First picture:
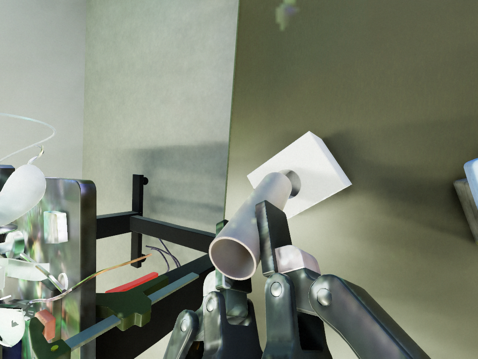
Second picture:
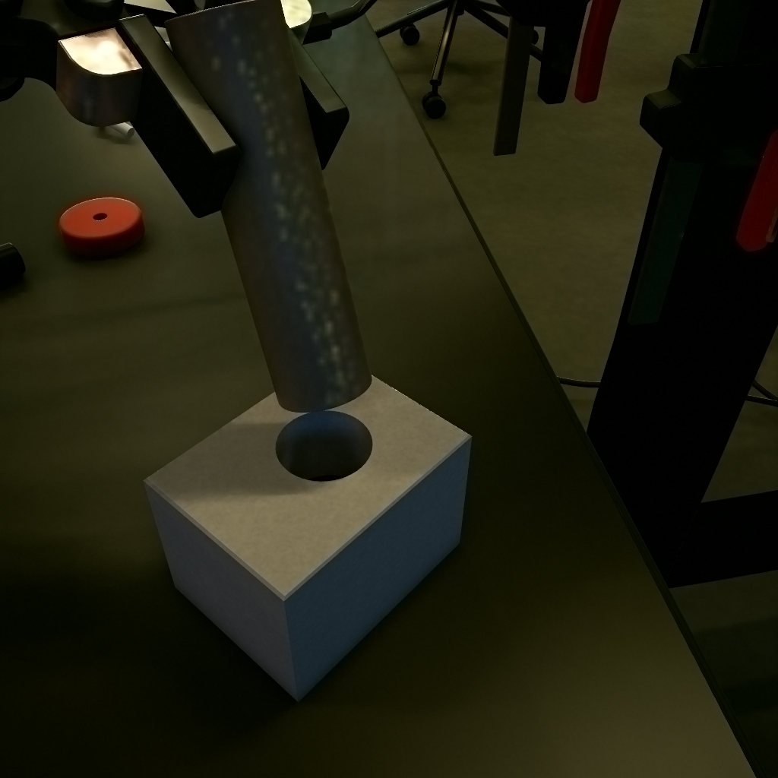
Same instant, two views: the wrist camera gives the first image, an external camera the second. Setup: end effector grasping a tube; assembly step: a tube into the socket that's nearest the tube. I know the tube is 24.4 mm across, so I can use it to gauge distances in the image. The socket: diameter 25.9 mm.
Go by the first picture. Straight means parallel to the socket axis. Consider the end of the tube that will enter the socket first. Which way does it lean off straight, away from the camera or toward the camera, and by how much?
Away from the camera, 5°
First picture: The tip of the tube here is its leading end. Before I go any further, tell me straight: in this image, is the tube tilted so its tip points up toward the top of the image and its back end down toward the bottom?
Yes
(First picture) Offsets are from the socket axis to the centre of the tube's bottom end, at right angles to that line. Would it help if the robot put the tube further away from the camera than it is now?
No
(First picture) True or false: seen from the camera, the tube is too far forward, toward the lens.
False
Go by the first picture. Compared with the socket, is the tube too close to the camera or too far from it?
Too far
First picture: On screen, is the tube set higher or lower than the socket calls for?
lower
